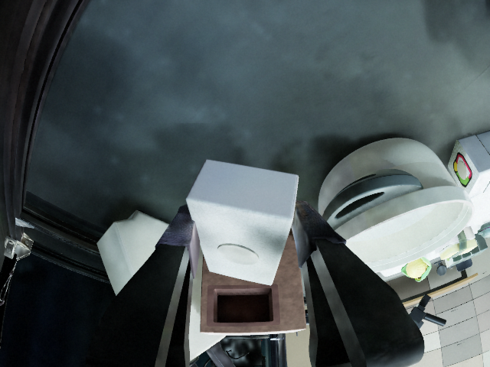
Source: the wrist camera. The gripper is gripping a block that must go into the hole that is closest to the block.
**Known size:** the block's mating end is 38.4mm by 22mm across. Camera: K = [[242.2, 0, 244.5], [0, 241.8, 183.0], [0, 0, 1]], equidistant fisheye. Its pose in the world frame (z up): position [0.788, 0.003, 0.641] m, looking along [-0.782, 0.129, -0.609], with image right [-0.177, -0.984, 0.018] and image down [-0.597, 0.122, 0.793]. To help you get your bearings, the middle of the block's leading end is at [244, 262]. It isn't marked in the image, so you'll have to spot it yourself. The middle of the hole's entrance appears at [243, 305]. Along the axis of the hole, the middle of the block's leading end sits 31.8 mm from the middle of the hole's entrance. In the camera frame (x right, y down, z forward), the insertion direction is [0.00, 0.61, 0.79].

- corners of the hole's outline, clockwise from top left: [213, 288], [271, 287], [273, 321], [213, 322]
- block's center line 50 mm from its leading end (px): [244, 218]
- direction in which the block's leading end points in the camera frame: [0.00, 0.66, 0.75]
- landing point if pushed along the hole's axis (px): [244, 276]

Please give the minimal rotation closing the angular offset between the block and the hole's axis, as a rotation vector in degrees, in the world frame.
[-1, -4, 0]

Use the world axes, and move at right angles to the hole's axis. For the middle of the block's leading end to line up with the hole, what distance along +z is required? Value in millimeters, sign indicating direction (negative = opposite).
21.6

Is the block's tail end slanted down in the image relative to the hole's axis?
no

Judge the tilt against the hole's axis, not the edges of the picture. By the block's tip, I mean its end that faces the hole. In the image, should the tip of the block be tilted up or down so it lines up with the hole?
up

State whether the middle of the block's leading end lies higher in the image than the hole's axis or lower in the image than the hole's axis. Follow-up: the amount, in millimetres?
higher, 21.6 mm

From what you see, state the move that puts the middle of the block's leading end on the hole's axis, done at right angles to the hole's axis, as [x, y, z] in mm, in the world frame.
[0.2, 1.1, 21.6]

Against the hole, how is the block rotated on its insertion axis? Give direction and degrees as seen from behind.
Clockwise 15°

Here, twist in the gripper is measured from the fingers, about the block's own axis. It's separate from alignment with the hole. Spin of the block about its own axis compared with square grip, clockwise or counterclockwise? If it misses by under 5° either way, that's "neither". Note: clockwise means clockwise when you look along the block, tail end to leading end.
clockwise
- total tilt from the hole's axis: 4°
